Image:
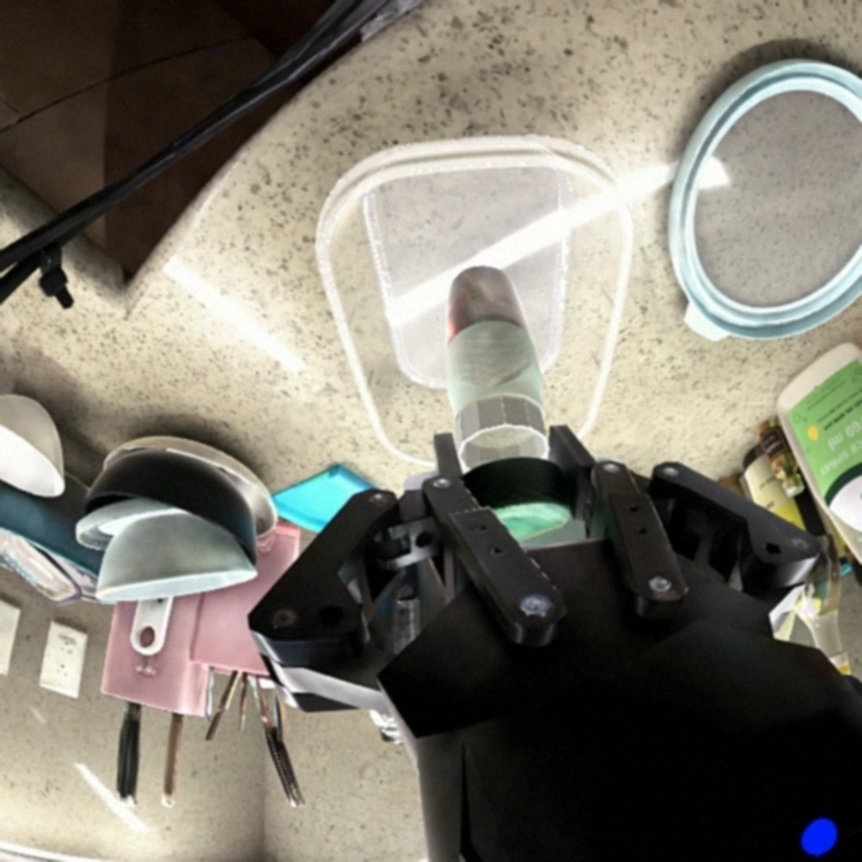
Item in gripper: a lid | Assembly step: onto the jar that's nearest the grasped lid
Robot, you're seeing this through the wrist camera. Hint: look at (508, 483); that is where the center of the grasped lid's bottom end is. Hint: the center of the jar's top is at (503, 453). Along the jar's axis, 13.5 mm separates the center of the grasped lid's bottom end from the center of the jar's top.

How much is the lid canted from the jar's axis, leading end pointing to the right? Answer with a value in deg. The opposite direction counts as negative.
-2
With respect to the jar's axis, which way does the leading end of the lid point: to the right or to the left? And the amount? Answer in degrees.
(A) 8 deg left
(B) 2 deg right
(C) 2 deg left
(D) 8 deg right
C
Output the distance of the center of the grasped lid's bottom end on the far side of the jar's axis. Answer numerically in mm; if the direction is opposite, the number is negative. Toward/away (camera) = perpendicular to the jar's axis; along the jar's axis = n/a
0.3
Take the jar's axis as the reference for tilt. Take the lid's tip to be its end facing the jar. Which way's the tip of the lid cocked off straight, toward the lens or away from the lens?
Toward
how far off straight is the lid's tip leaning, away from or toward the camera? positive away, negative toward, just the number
-5°
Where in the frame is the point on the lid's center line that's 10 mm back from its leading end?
(512, 508)
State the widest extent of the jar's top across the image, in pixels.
92
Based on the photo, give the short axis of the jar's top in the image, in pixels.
51
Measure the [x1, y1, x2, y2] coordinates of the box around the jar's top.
[458, 424, 549, 477]
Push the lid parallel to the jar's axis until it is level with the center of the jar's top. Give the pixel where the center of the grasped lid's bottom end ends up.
(504, 453)
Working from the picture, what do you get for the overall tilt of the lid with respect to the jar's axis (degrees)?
6
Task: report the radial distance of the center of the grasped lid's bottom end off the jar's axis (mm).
0.4
